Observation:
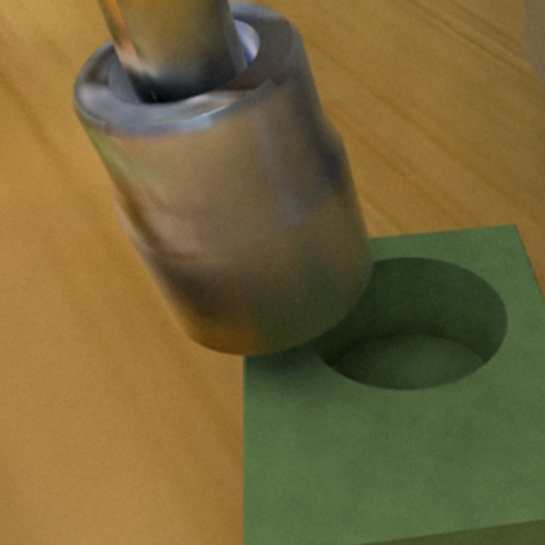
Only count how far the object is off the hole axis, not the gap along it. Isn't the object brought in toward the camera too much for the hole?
Yes
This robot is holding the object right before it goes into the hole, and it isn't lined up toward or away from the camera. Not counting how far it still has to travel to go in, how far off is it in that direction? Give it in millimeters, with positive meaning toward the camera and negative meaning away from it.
+2 mm
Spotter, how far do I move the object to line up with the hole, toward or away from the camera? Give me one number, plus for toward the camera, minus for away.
-2 mm
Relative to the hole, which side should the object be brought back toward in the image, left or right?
Right
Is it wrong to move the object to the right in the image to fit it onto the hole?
No
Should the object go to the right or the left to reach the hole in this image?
The right
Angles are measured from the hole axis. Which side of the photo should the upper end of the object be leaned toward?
The right.
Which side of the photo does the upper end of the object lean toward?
The left.
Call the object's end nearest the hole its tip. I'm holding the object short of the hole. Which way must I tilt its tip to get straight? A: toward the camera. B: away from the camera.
A
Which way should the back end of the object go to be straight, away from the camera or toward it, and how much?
Away from the camera, 4.6 degrees.
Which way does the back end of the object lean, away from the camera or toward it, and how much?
Toward the camera, 4.6 degrees.
